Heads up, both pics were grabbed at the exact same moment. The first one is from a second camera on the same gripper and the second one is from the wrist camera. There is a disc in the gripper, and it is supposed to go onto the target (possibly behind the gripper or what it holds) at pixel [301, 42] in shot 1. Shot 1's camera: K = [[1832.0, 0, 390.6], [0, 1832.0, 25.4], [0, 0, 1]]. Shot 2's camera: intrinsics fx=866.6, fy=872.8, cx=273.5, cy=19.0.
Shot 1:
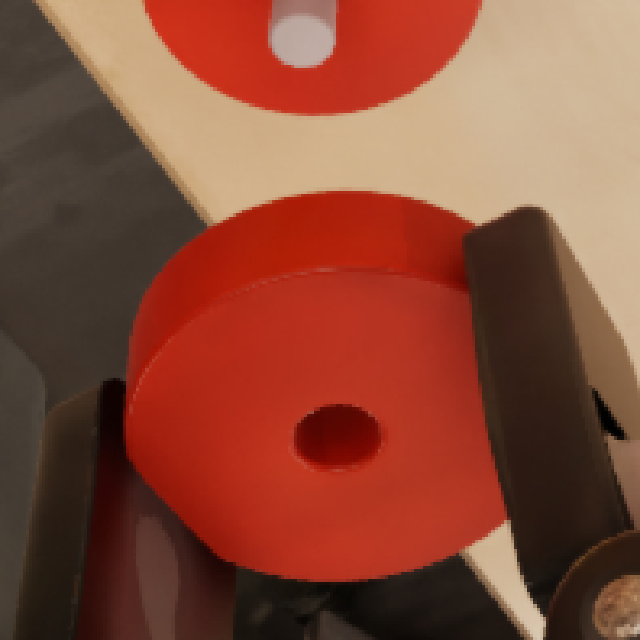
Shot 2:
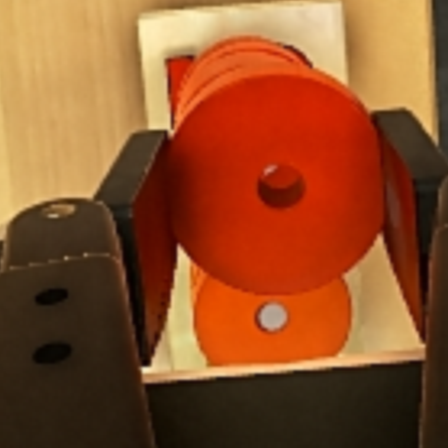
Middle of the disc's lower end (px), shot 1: (339, 351)
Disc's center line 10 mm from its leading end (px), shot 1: (344, 433)
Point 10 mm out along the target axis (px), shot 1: (297, 103)
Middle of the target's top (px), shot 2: (263, 159)
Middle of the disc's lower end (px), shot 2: (275, 167)
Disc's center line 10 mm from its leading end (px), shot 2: (276, 187)
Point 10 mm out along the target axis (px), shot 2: (267, 174)
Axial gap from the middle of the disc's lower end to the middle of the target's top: 0.0350 m
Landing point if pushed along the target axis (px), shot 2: (260, 115)
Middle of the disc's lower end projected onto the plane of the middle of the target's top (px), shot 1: (346, 108)
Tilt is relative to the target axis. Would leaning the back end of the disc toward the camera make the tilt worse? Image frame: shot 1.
Yes
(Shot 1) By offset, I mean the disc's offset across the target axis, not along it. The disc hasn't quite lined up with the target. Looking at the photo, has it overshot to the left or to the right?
It has overshot to the right.
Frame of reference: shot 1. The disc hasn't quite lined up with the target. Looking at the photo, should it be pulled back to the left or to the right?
It should be pulled back to the left.
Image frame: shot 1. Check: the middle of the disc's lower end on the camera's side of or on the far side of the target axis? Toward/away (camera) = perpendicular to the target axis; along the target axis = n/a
Far side
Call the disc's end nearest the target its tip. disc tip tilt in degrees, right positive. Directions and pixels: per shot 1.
-3
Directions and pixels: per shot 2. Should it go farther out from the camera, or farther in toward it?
Farther out from the camera, 9.4 mm.
